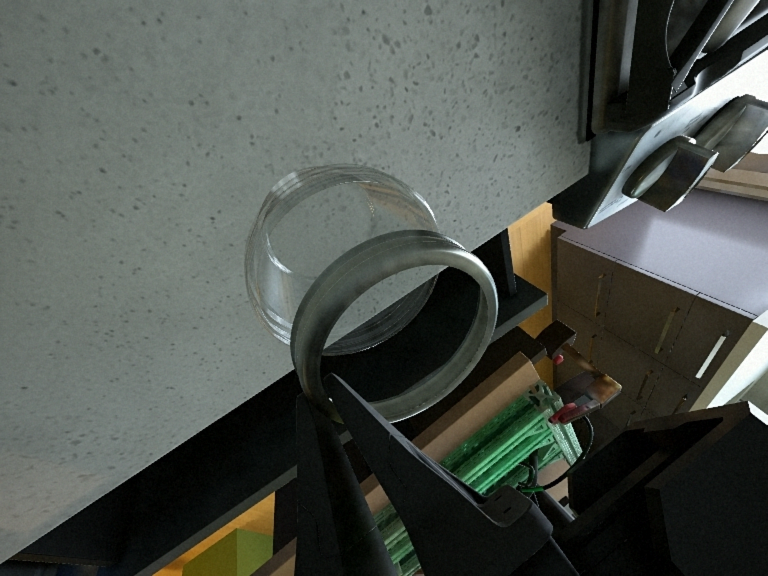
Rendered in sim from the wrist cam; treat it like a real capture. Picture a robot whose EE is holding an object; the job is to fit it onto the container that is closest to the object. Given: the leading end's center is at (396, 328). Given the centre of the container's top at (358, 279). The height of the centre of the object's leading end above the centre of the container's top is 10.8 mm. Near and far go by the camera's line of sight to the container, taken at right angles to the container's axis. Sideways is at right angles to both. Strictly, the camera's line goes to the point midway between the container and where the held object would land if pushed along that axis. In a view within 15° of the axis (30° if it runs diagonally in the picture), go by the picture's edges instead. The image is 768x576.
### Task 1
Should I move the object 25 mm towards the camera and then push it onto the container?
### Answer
Not yet. Swing the object's tail end 2° away from the camera, pivoting on its leading end. Then make that move, and push it straight on.
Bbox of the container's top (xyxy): [248, 175, 443, 356]
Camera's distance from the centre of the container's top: 12.0 cm
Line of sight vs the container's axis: 35°
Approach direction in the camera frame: [-0.40, -0.49, 0.77]
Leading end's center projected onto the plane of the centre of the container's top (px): (386, 314)
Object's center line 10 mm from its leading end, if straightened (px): (406, 343)
